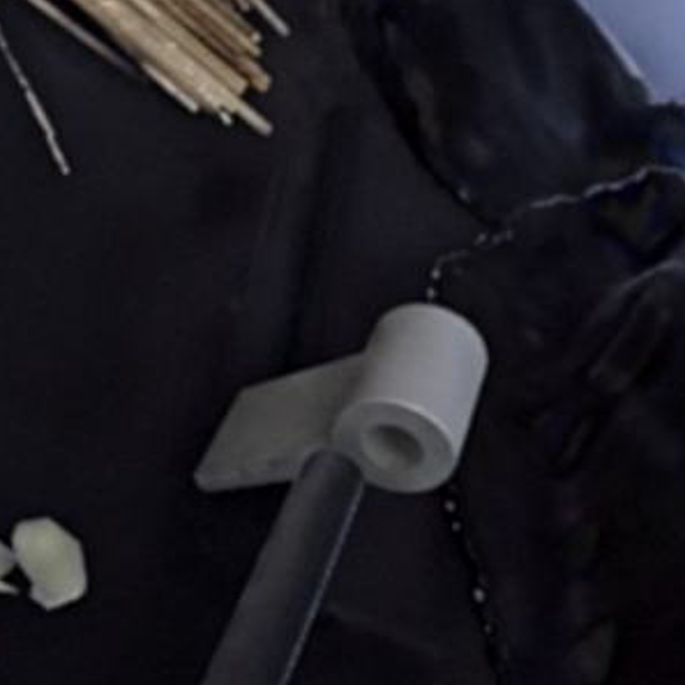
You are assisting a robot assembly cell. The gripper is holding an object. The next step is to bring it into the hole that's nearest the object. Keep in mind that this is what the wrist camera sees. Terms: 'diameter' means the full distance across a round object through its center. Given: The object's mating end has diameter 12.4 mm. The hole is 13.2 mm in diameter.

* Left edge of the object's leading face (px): x=304, y=460
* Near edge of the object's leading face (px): x=341, y=452
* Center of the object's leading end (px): x=334, y=472
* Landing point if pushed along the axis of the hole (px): x=351, y=431
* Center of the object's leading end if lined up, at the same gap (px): x=376, y=489
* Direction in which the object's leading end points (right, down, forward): [0.31, -0.54, 0.78]
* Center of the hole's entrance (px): x=392, y=448
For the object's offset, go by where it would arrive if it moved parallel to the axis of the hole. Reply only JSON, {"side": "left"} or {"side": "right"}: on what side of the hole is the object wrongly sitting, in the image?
{"side": "left"}
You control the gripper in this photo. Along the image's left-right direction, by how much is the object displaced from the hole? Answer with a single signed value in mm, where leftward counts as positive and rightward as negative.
+8.9 mm
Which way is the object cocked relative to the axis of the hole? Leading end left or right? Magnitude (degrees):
0°
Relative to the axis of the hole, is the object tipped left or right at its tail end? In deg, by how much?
0°
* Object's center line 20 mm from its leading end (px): x=301, y=550
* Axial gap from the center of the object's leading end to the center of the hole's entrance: 11.5 mm
